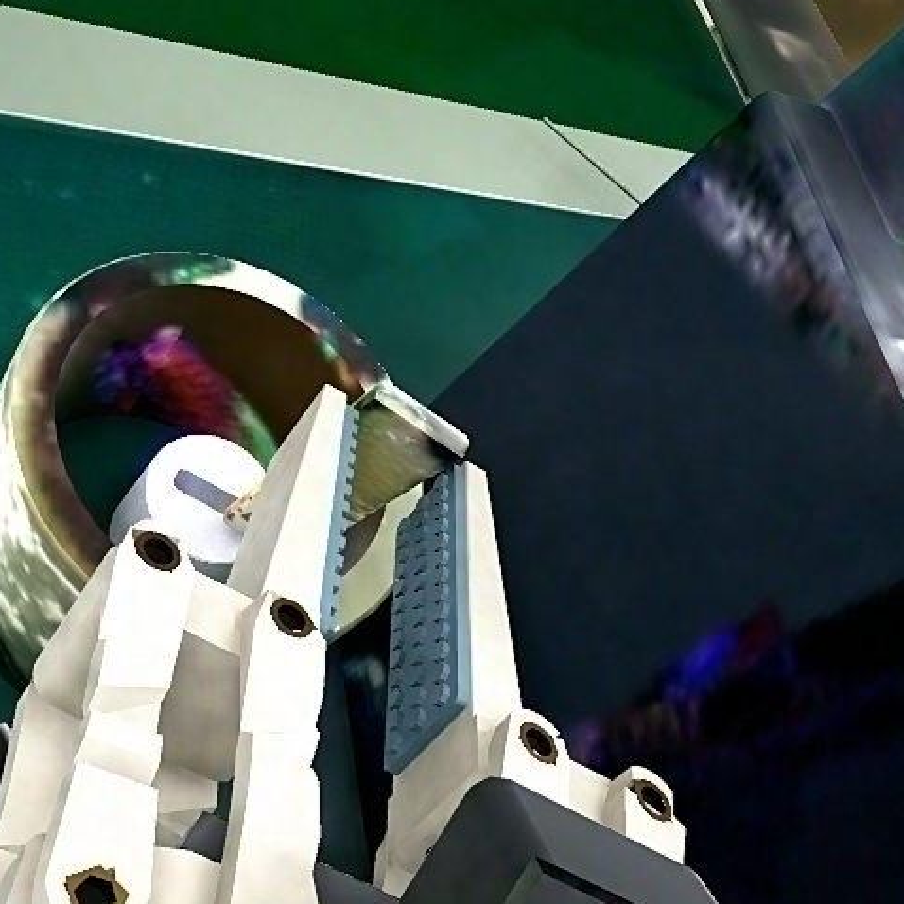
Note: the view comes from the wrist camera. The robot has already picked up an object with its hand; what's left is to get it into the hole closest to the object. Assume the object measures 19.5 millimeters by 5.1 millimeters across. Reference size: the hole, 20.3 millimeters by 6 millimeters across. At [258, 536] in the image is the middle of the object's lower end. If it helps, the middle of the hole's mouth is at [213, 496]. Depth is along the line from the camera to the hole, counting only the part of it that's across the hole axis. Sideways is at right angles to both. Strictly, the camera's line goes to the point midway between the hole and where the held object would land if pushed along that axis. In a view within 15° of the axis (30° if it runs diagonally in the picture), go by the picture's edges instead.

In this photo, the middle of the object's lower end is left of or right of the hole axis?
right
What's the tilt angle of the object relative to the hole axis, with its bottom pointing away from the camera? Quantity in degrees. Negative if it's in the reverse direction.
9
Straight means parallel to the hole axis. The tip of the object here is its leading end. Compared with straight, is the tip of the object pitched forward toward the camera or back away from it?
The tip is pitched back away from the camera.
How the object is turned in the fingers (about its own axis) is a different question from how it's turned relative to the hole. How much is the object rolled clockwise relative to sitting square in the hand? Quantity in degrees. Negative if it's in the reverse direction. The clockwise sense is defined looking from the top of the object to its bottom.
7
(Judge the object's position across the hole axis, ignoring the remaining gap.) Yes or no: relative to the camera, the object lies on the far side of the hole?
No
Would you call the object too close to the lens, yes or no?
Yes
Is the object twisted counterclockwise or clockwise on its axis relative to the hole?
clockwise
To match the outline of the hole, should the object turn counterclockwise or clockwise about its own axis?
counterclockwise
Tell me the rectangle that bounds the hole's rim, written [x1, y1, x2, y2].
[173, 469, 252, 524]
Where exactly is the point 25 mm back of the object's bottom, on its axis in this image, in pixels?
[299, 506]
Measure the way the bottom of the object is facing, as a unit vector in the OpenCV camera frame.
[-0.39, 0.38, 0.84]
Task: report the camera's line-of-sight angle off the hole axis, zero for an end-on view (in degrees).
34
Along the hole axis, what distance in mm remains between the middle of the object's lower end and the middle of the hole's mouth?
2.9 mm
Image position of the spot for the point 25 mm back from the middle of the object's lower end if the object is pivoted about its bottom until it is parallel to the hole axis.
[305, 490]
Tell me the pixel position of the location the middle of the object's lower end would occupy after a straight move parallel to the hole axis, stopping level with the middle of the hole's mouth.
[253, 541]
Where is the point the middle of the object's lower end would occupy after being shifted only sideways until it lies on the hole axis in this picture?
[217, 491]
